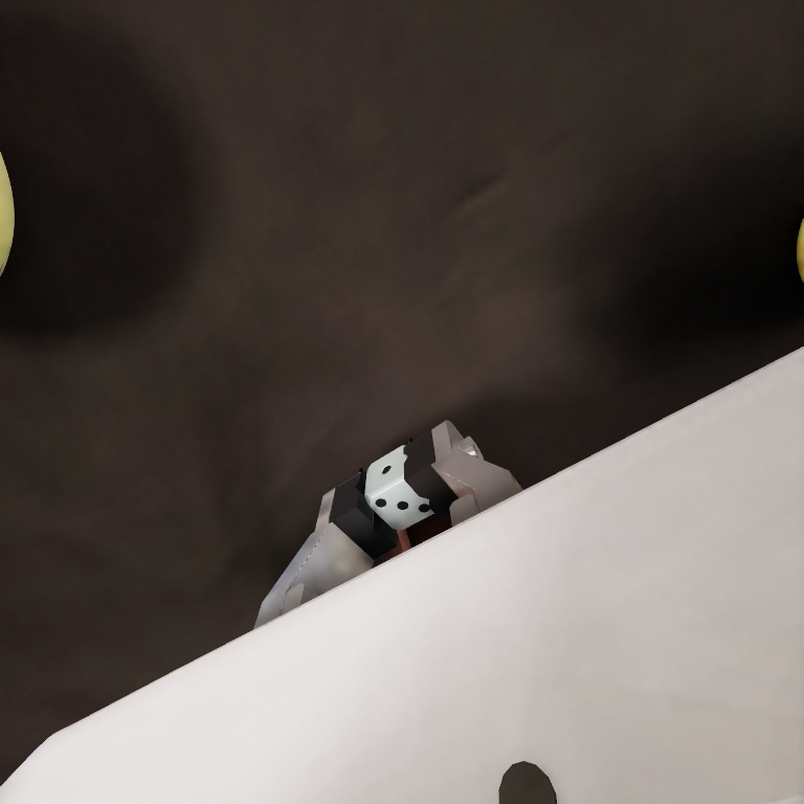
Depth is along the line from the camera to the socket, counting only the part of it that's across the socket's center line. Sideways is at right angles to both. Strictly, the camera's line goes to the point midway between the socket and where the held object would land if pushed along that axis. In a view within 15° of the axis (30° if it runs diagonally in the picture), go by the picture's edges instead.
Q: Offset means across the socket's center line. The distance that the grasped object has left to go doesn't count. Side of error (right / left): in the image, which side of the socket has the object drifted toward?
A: Right
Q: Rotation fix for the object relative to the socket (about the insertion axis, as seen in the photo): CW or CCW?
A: CCW
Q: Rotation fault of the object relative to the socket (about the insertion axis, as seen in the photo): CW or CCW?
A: CW
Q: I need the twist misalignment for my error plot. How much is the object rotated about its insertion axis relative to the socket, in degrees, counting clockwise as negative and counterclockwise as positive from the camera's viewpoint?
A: -9°
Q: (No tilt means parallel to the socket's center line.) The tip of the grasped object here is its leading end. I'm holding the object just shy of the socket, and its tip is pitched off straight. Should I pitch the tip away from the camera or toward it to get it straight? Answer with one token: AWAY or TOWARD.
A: AWAY
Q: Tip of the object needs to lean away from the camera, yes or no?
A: Yes
